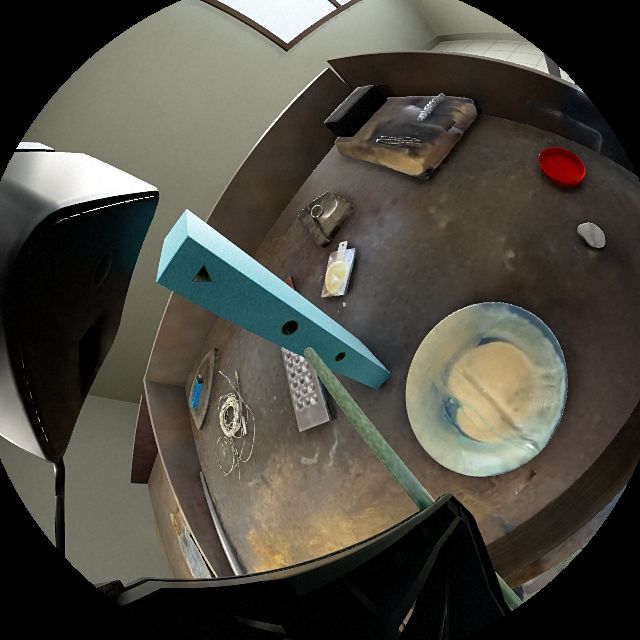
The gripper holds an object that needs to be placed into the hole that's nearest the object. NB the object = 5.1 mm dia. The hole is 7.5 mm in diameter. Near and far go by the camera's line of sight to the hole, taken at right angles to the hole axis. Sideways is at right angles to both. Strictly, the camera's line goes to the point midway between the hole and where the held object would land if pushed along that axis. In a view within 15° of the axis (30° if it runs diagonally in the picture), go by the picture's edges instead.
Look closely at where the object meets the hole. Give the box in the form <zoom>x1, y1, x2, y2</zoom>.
<zoom>260, 310, 370, 420</zoom>
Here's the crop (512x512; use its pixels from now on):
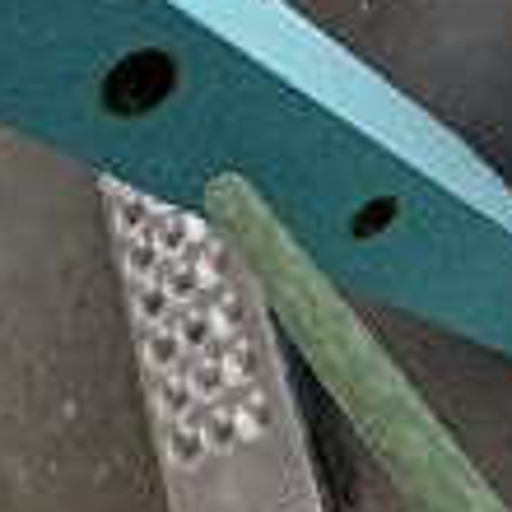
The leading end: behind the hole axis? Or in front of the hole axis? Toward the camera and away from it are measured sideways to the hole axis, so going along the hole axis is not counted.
in front
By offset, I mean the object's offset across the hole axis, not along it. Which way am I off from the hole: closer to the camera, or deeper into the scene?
Closer to the camera.
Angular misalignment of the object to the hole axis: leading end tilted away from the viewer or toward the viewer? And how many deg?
toward, 3°
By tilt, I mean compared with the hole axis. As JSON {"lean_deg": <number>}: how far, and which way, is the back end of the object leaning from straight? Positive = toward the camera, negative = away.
{"lean_deg": -3}
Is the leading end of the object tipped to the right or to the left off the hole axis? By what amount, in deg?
0°
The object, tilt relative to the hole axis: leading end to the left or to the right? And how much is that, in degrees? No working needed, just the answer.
0°
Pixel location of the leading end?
x=218, y=183
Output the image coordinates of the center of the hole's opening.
x=139, y=83
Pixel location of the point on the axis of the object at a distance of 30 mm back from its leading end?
x=416, y=452
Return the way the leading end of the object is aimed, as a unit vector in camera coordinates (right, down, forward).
[-0.51, -0.59, 0.63]
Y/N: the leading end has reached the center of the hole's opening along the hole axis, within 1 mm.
no
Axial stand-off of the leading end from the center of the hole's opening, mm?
17.3 mm
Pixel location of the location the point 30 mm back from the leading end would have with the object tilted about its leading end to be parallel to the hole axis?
x=410, y=448
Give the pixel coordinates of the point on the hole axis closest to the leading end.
x=219, y=199
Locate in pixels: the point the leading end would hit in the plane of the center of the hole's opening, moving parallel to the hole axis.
x=137, y=67
